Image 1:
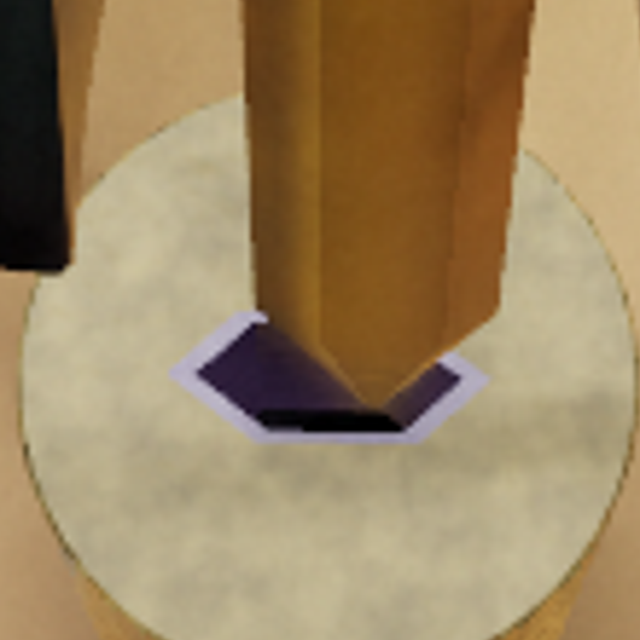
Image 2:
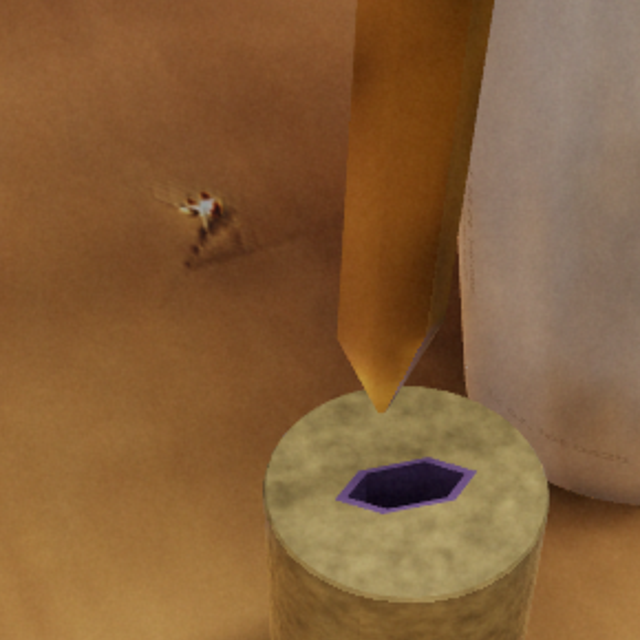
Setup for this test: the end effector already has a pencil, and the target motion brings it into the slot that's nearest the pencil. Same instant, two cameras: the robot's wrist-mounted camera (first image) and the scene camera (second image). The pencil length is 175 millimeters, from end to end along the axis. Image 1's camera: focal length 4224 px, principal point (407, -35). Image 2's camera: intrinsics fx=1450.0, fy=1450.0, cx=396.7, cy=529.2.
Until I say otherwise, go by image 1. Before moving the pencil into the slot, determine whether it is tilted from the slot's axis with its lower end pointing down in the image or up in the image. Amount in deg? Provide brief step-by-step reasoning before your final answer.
Lower end at (372, 404)
50 mm back along its center line: (386, 43)
If it were straight, that would be at (383, 197)
The difference has a component of 156.4 px up in the image
At about 22.73 px/mm, that's 156.4 / 22.73 = 6.9 mm
Its top leans asin(6.9 / 50) = 8° that way, so its lower end points down in the image
So: Down, 8°

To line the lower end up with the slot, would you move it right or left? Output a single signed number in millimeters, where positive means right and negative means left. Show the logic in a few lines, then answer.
Lower end at (372, 404), slot at (328, 377)
Gap along the axis ≈ 10.1 mm
Pushed straight in, it lands at (371, 435)
Its miss has a component of 42.9 px right
Scale that way ≈ 17.91 px/mm
Offset = 42.9 / 17.91 = 2.4 mm
So: -2.4

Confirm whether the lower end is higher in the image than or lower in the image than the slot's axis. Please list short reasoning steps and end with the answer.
Lower end at (372, 404), slot at (328, 377)
Gap along the axis ≈ 10.1 mm
Pushed straight in, it lands at (371, 435)
Its miss has a component of 57.8 px down in the image
Scale that way ≈ 17.57 px/mm
Offset = 57.8 / 17.57 = 3.3 mm
So: Lower
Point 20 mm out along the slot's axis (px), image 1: (328, 307)
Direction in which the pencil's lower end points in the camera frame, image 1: [-0.02, 0.41, 0.91]
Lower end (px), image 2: (382, 412)
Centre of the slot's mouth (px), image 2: (406, 485)
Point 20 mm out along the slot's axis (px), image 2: (413, 366)
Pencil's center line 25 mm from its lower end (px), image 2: (397, 267)
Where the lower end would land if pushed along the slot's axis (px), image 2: (379, 469)
